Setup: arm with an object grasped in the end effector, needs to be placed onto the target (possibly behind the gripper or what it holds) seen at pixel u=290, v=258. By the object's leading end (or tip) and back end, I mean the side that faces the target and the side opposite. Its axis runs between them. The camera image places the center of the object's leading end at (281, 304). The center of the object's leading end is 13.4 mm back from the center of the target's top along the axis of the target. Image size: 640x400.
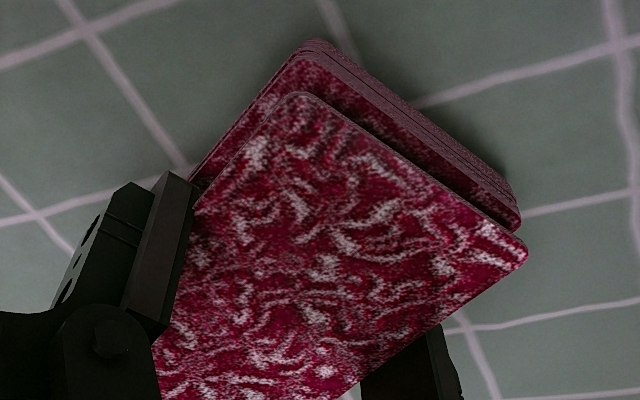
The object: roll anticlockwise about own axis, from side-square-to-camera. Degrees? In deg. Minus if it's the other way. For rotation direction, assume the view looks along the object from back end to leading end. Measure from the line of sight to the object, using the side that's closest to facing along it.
-35
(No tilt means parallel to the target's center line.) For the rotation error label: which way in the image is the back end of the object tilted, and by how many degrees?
Right, 7°
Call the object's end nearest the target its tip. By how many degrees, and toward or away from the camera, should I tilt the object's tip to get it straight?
5 degrees, toward the camera.
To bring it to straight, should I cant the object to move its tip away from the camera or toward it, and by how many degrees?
Tip toward the camera, 5°
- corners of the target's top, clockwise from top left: (302, 47), (532, 219), (283, 383), (96, 289)
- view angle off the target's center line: 48 degrees
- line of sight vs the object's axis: 47 degrees
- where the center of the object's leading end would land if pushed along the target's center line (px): (290, 258)
